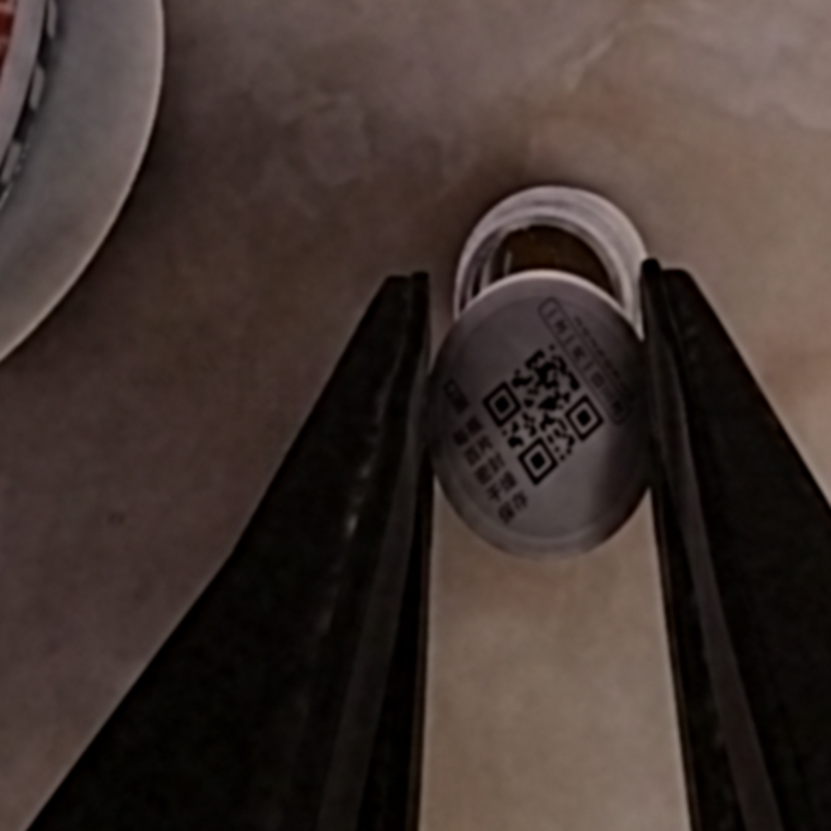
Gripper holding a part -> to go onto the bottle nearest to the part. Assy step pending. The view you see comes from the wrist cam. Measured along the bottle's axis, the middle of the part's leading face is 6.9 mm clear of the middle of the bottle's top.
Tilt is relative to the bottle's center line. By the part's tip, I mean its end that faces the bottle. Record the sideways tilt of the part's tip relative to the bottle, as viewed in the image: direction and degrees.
Left, 5.3°
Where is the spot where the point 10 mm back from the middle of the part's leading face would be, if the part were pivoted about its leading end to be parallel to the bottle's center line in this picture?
(534, 415)
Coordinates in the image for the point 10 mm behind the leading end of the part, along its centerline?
(543, 408)
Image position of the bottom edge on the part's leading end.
(545, 536)
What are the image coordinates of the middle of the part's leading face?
(544, 395)
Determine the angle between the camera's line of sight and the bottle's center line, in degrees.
8.8 deg
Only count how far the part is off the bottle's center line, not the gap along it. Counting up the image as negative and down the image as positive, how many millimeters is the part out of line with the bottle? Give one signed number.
+8.4 mm
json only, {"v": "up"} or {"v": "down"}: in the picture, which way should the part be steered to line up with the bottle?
{"v": "up"}
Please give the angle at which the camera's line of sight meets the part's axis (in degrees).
6.9 deg
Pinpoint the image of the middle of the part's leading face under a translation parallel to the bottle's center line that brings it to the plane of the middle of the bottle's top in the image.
(550, 383)
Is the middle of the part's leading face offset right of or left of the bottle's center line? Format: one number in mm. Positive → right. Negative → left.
1.1
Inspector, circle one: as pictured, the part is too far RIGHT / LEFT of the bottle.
Right
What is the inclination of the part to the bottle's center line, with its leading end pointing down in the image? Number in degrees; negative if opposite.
3.6
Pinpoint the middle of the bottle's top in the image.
(540, 307)
